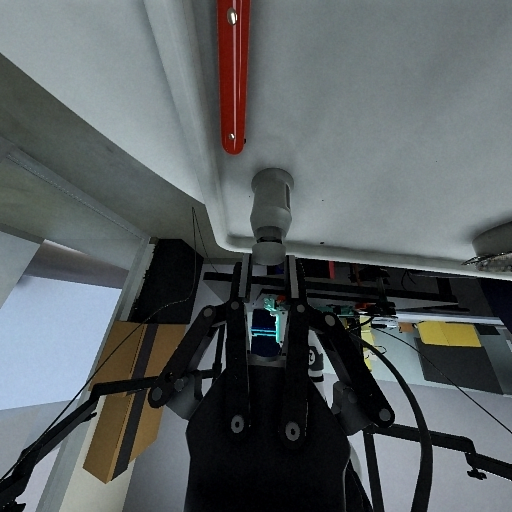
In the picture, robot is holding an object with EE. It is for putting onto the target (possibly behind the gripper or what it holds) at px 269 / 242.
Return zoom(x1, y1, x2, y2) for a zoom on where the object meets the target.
zoom(230, 200, 330, 300)
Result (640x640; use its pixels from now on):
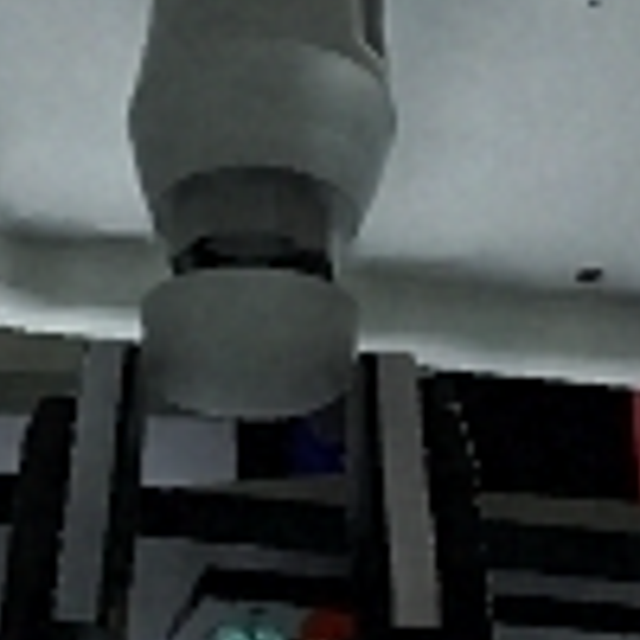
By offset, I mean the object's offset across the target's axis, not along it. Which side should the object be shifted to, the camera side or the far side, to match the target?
The far side, 3.2 mm.
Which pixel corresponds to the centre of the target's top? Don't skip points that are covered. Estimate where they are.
(253, 272)
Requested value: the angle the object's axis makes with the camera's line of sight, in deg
65°
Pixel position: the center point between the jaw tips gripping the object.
(246, 369)
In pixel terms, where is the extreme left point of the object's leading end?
(138, 314)
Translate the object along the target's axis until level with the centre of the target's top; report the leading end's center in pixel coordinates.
(252, 261)
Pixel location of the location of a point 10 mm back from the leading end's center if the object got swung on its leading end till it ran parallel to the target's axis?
(245, 387)
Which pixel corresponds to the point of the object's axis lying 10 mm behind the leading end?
(247, 387)
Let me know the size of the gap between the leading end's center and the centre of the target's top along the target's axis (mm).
8.5 mm
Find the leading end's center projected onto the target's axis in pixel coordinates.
(250, 327)
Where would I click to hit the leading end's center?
(249, 317)
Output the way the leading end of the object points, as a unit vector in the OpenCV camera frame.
[0.06, -0.92, 0.38]
